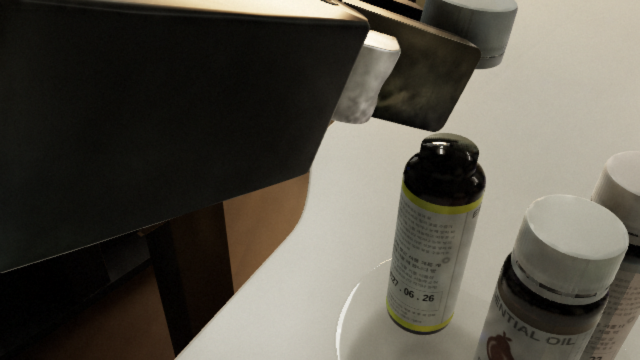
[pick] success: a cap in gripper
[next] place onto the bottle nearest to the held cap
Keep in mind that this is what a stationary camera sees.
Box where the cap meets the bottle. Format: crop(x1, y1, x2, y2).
crop(300, 0, 560, 260)
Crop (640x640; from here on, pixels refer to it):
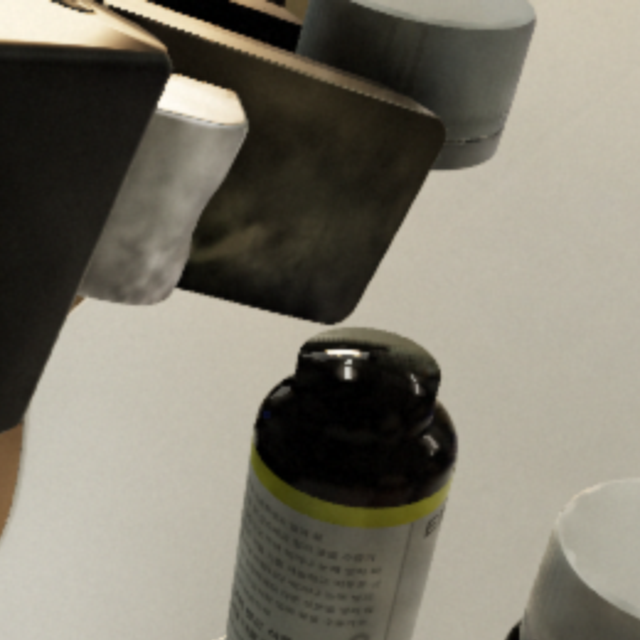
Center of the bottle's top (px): (368, 365)
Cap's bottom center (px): (389, 126)
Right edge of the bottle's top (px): (441, 377)
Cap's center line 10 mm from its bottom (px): (416, 28)
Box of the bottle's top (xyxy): [298, 327, 440, 407]
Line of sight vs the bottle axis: 57°
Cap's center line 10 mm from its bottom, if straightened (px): (406, 29)
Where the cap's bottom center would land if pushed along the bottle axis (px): (346, 362)
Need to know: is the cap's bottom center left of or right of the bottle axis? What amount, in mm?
Left, 2.5 mm
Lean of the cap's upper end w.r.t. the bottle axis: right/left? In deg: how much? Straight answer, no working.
Right, 5°
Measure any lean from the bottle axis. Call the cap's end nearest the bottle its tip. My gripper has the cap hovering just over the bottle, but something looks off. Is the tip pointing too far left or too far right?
Too far left.
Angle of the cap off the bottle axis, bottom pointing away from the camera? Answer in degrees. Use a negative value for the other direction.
-4
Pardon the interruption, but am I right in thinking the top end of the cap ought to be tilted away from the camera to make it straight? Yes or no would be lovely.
No
